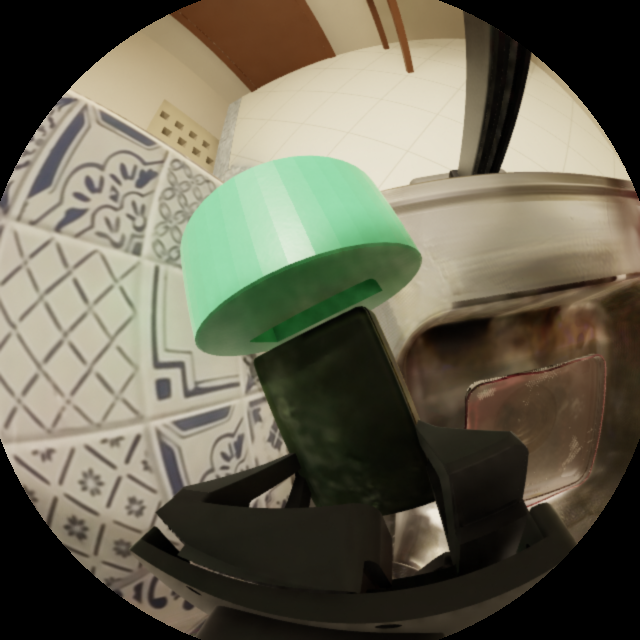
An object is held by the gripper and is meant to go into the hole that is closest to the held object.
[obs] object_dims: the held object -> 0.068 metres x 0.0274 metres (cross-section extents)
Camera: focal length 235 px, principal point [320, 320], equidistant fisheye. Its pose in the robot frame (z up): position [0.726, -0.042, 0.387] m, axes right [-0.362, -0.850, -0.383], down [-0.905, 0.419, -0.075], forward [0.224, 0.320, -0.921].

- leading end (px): [309, 333]
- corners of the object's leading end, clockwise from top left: [248, 358], [359, 301], [370, 308], [275, 355]
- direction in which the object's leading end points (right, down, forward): [-0.38, -0.90, 0.23]
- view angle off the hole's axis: 76°
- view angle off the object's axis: 79°
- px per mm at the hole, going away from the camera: 0.5
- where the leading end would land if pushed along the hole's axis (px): [304, 320]
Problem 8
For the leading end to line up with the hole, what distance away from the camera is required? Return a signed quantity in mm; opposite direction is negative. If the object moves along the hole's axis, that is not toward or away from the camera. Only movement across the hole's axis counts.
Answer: -2
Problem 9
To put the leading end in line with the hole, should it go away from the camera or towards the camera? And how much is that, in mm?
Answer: 2 mm towards
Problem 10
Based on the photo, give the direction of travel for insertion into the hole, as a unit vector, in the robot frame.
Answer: [1.00, 0.00, 0.00]
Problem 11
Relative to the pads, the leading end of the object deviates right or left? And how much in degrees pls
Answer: 5° left
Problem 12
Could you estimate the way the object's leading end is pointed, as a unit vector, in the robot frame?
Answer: [1.00, 0.02, 0.00]
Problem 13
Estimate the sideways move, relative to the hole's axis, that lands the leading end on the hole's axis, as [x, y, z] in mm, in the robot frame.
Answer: [0.0, -6.5, -0.3]
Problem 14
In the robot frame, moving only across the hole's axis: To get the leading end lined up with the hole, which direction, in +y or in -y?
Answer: -y
